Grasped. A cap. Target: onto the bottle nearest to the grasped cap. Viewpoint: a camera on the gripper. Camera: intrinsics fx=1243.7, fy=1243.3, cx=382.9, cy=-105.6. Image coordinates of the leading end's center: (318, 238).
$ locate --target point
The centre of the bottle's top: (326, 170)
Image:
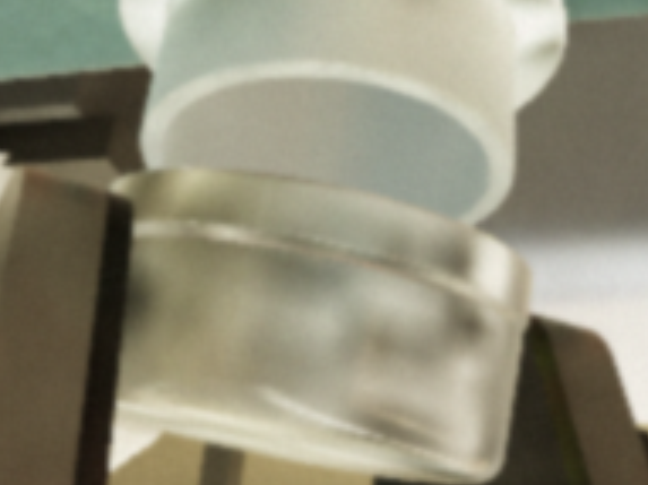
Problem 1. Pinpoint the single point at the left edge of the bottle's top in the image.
(137, 151)
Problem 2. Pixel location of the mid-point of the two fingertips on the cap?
(266, 425)
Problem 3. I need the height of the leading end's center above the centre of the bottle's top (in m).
0.0040 m
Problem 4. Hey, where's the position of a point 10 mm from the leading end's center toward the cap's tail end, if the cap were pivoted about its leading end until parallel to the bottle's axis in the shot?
(302, 395)
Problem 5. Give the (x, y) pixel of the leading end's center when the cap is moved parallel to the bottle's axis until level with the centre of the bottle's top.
(324, 182)
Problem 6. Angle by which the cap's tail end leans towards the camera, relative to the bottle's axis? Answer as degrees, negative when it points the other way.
-12
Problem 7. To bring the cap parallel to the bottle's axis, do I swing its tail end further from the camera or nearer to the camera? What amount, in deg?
Nearer, 12 degrees
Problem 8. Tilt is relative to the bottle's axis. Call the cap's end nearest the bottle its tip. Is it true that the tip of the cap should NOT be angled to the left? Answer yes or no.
no
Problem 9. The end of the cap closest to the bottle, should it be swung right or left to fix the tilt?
It should be swung left.
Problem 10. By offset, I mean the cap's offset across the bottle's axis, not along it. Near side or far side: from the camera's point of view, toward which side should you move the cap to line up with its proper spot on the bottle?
Near side
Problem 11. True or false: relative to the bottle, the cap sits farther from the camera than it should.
True
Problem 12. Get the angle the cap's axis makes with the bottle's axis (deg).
13 degrees
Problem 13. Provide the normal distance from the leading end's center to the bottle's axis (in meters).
0.0018 m
